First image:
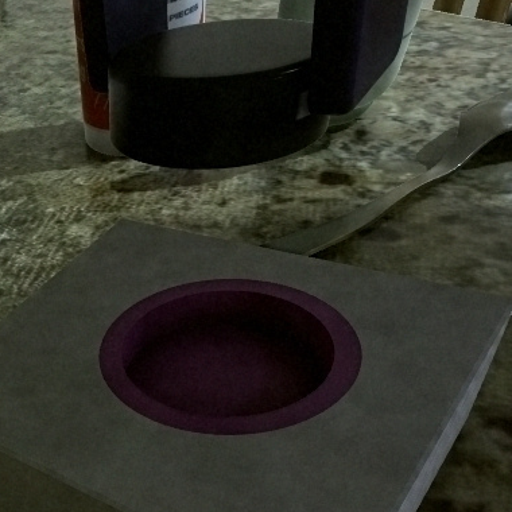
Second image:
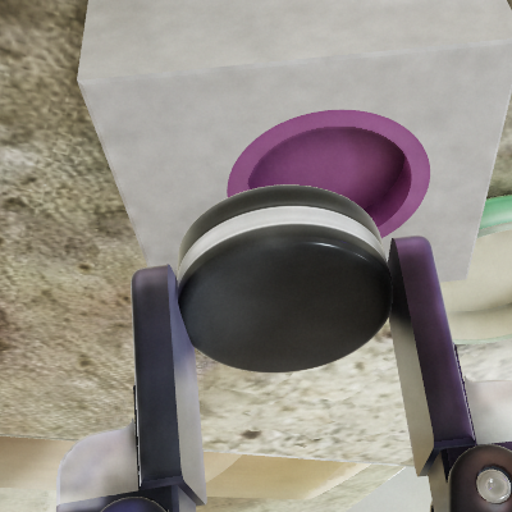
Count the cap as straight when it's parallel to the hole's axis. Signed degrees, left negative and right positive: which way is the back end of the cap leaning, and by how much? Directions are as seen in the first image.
+2°
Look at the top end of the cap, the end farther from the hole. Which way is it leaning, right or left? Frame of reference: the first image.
Right
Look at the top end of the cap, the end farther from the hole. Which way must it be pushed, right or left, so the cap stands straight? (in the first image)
Left
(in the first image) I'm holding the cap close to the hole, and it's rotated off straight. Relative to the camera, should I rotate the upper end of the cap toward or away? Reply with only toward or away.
toward
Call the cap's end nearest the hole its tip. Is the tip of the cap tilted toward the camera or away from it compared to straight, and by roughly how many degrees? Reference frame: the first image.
Toward the camera, 3°
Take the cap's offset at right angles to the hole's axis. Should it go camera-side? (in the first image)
Yes.
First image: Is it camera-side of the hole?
No.
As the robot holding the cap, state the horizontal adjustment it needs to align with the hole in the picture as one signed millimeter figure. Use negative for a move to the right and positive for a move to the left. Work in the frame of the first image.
-3.9 mm
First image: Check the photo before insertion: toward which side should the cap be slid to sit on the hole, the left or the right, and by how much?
The right, 3.9 mm
